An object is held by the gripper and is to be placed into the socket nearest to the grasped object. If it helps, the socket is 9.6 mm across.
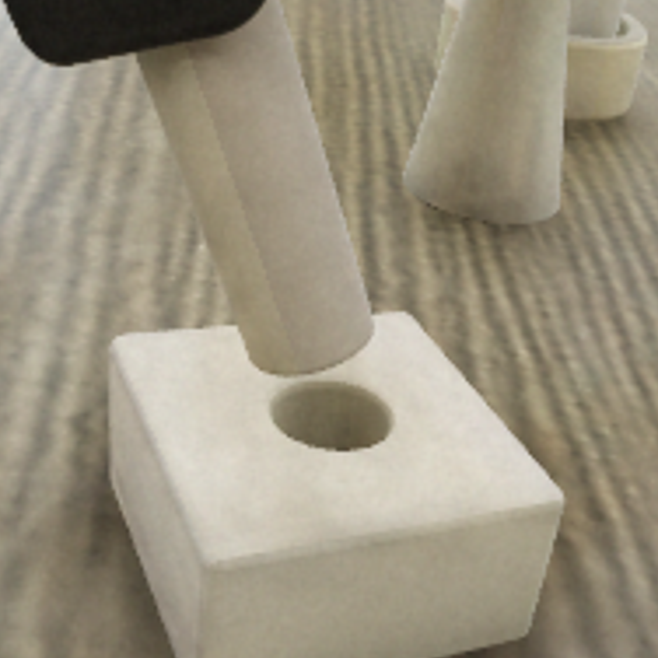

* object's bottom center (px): [313, 346]
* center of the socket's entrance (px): [332, 411]
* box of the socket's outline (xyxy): [272, 378, 391, 446]
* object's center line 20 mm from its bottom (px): [219, 51]
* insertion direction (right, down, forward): [-0.18, 0.81, 0.56]
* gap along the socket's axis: 11 mm
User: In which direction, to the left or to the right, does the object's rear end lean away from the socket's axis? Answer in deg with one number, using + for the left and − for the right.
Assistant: 22
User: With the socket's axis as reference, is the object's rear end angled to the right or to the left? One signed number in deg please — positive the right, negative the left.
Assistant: -22
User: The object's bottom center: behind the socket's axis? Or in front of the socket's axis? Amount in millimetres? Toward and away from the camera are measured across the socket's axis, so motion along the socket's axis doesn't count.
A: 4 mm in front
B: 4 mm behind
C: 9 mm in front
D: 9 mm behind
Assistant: C
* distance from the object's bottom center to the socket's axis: 9 mm
